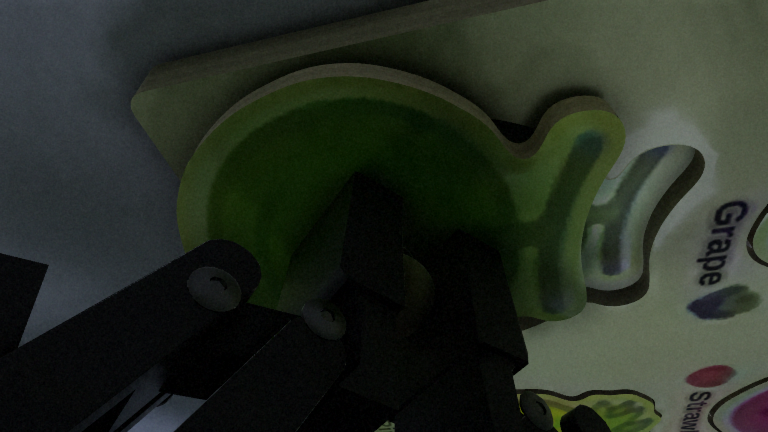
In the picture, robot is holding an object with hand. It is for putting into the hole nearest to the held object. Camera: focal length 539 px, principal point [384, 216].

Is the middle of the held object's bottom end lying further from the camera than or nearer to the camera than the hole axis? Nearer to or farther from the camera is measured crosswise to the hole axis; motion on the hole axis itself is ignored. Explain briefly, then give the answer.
Leading end at [403, 229], hole at [494, 248]
Gap along the axis ≈ 5.9 mm
Pushed straight in, it lands at [404, 201]
Its miss has a component of 52.8 px nearer to the camera
Scale that way ≈ 4.29 px/mm
Offset = 52.8 / 4.29 = 12.3 mm
Final answer: nearer
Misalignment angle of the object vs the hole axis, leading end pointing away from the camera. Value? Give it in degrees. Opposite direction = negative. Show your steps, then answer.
Leading end at [403, 229]
10 mm back along its center line: [403, 277]
If it were straight, that would be at [402, 283]
The difference has a component of 6.1 px nearer to the camera
At about 4.72 px/mm, that's 6.1 / 4.72 = 1.3 mm
Its rear end leans asin(1.3 / 10) = 7° that way, so its leading end points further from the camera
Final answer: 7
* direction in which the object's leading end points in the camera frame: [0.02, -0.61, 0.79]
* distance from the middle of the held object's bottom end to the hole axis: 18.6 mm
